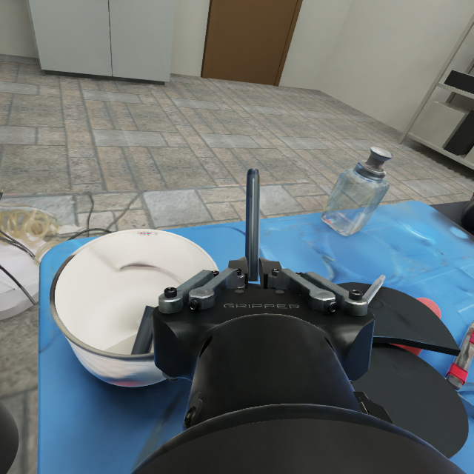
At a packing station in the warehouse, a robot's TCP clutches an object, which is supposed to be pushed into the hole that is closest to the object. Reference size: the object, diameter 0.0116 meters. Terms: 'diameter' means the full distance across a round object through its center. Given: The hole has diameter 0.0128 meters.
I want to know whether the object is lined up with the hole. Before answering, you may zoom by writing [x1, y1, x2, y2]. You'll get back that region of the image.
[220, 220, 320, 320]
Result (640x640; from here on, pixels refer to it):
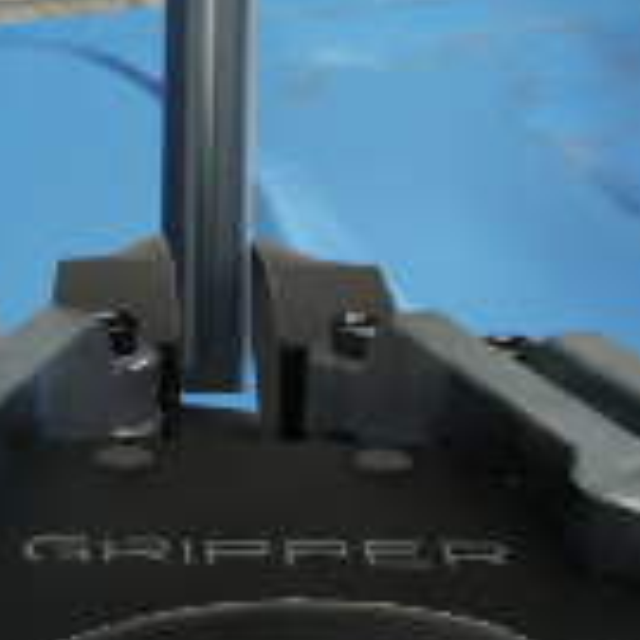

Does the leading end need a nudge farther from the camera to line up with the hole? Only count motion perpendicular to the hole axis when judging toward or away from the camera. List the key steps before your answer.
Leading end at (204, 391), hole at (256, 444)
Gap along the axis ≈ 3.7 mm
Pushed straight in, it lands at (200, 418)
Its miss has a component of 15.7 px farther from the camera
Scale that way ≈ 3.07 px/mm
Offset = 15.7 / 3.07 = 5.1 mm
=> No

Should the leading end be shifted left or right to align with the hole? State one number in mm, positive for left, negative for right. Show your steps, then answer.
Leading end at (204, 391), hole at (256, 444)
Gap along the axis ≈ 3.7 mm
Pushed straight in, it lands at (200, 418)
Its miss has a component of 58.7 px left
Scale that way ≈ 8.18 px/mm
Offset = 58.7 / 8.18 = 7.2 mm
=> -7.2

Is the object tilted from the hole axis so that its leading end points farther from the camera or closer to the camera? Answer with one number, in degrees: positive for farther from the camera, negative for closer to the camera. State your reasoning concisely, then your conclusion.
If it were straight, the object would be seen about 69° from end-on
It's seen about 87° from end-on
Its tail end leans 87 - 69 = 18° farther from the camera, so its leading end points closer to the camera
=> -18

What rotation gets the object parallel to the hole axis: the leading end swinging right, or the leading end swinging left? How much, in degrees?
8 degrees left

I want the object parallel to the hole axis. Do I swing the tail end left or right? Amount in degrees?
8 degrees right

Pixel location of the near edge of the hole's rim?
(254, 464)

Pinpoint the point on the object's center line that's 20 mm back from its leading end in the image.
(206, 229)

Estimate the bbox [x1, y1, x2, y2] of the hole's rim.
[203, 422, 309, 466]

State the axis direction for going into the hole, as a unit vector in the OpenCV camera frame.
[-0.13, 0.97, 0.22]

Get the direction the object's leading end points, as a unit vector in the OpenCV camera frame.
[-0.02, 0.99, -0.10]

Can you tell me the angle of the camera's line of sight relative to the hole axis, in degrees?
68

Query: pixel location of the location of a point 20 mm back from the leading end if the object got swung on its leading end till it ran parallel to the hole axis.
(227, 237)
